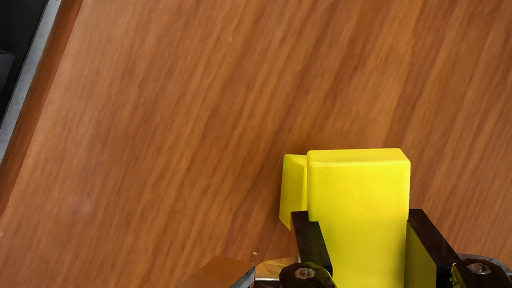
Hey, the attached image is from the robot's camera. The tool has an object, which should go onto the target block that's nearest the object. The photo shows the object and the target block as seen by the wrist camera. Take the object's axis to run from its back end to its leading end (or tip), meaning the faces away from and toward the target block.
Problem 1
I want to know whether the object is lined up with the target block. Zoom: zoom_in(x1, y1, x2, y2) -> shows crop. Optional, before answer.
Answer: zoom_in(230, 68, 450, 288)
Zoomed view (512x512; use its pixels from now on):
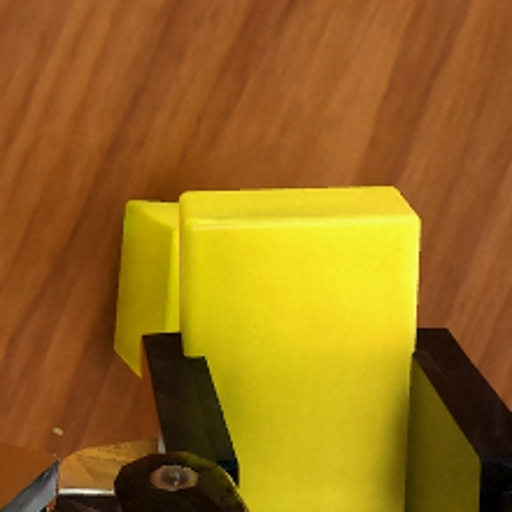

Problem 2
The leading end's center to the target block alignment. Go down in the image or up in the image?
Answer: Up

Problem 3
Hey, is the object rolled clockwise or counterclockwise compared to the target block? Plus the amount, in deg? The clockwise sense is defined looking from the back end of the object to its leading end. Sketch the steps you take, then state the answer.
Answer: Across its leading end, its midline runs from [178, 402] to [388, 397]
Matched to the target block, that would run from [179, 390] to [387, 410]
So it's rolled about 8° counterclockwise
Answer: 8° counterclockwise

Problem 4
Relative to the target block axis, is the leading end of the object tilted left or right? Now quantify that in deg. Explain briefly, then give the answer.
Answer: Leading end at [283, 400]
10 mm back along its center line: [297, 431]
If it were straight, that would be at [313, 423]
The difference has a component of 14.8 px left
At about 7.27 px/mm, that's 14.8 / 7.27 = 2.0 mm
Its back end leans asin(2.0 / 10) = 12° that way, so its leading end points right
Answer: 12° right

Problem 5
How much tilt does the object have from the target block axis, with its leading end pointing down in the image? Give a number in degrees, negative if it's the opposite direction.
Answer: -6

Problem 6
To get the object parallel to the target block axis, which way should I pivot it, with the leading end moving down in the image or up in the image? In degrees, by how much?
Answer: 6° down

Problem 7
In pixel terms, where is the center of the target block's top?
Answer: [248, 319]

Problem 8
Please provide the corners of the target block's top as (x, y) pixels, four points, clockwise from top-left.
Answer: [174, 227], [340, 236], [319, 407], [155, 403]

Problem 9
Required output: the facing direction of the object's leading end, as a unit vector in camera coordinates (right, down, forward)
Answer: [-0.01, -0.24, 0.97]

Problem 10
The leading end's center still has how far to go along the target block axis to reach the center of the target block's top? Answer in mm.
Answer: 35.7 mm

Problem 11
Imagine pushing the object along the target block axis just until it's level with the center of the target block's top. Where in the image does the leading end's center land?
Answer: [201, 332]
